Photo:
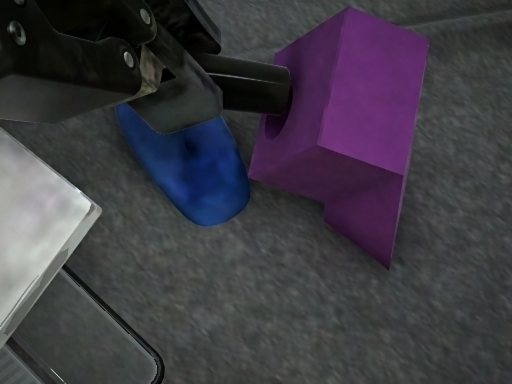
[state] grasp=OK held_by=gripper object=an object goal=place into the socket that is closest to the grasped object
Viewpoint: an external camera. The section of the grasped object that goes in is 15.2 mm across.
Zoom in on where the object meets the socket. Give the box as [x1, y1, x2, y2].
[150, 0, 330, 180]
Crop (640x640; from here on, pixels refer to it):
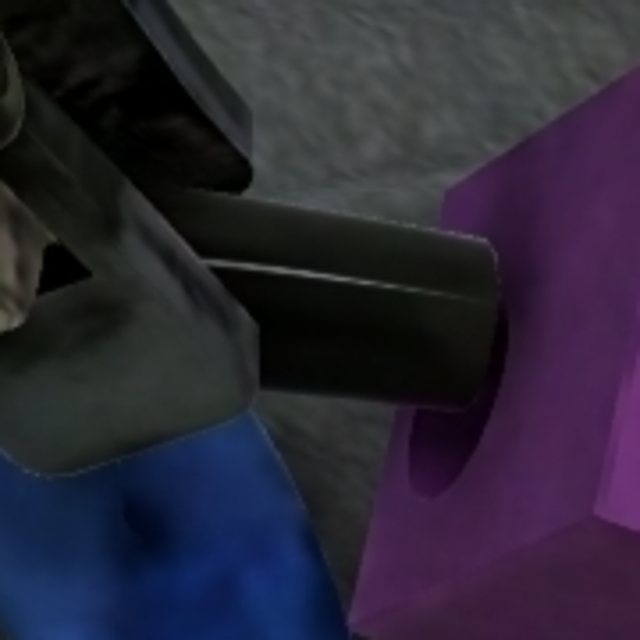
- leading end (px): (475, 326)
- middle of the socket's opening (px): (457, 396)
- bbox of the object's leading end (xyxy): [451, 238, 500, 413]
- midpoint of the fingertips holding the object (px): (146, 299)
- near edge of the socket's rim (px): (492, 410)
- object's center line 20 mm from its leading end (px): (237, 292)
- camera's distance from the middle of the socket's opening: 35.9 cm
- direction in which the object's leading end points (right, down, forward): [0.97, 0.12, 0.23]
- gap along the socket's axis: 1.5 mm
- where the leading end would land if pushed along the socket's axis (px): (491, 332)
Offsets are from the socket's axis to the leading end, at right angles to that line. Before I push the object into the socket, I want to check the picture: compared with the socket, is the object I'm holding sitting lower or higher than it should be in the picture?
higher
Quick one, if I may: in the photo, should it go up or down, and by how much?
Down, 6.0 mm
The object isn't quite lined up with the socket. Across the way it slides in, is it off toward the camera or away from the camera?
toward
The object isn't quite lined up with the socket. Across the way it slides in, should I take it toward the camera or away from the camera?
away
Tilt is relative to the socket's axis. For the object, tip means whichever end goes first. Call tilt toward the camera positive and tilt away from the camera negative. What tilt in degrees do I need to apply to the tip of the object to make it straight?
-5°
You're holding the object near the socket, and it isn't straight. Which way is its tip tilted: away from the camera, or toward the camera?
toward
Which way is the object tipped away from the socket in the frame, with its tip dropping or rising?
rising
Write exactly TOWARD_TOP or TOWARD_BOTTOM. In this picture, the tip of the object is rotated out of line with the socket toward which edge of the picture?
TOWARD_TOP
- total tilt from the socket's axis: 13°
